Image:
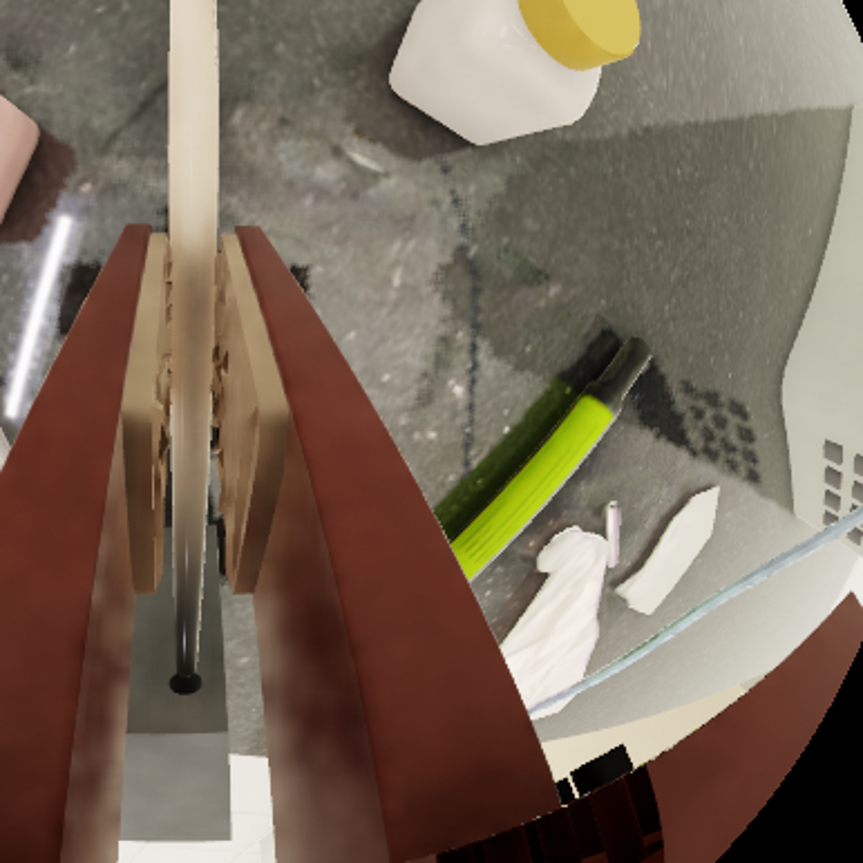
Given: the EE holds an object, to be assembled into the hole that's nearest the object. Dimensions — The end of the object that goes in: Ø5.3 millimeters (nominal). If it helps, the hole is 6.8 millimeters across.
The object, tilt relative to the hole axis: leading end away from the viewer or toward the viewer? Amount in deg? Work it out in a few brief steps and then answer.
If it were straight, the object would be seen about 42° from end-on
It's seen about 39° from end-on
Its rear end leans 42 - 39 = 3° toward the viewer, so its leading end points away from the viewer
Answer: 3 degrees away
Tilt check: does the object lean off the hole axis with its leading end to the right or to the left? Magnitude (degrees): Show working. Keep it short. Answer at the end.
Leading end at x=185, y=673
50 mm back along its center line: x=190, y=457
If it were straight, that would be at x=162, y=452
The difference has a component of 27.2 px to the right
At about 6.61 px/mm, that's 27.2 / 6.61 = 4.1 mm
Its rear end leans asin(4.1 / 50) = 5° that way, so its leading end points to the left
Answer: 5 degrees left
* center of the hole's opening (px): x=185, y=683
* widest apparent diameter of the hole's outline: 33 px
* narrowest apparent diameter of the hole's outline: 24 px
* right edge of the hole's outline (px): x=202, y=681
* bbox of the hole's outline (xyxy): [168, 671, 202, 695]
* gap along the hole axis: 4.7 mm
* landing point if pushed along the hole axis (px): x=187, y=687
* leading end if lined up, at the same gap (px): x=183, y=668
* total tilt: 6 degrees
